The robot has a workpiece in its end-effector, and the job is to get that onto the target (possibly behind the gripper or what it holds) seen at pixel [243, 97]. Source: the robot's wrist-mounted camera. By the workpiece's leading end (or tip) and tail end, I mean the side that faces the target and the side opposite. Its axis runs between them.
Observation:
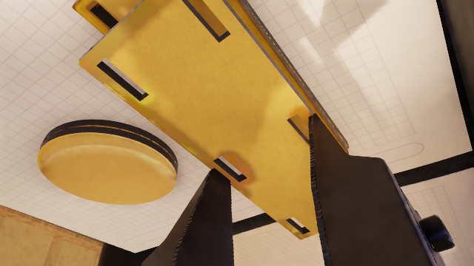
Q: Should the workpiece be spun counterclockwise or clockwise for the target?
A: Clockwise

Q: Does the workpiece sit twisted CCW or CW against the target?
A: It sits twisted 2.9° CCW.

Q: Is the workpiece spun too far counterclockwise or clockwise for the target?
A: Counterclockwise

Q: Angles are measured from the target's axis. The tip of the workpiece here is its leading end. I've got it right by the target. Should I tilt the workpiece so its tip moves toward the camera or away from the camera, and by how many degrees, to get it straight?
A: Tip toward the camera, 7.7°

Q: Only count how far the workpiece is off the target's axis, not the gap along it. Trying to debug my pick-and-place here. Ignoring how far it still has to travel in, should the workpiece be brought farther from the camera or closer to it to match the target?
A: Closer

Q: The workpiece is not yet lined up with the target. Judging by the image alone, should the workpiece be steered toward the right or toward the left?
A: Toward the left

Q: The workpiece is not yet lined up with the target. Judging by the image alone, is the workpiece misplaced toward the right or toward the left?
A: Toward the right
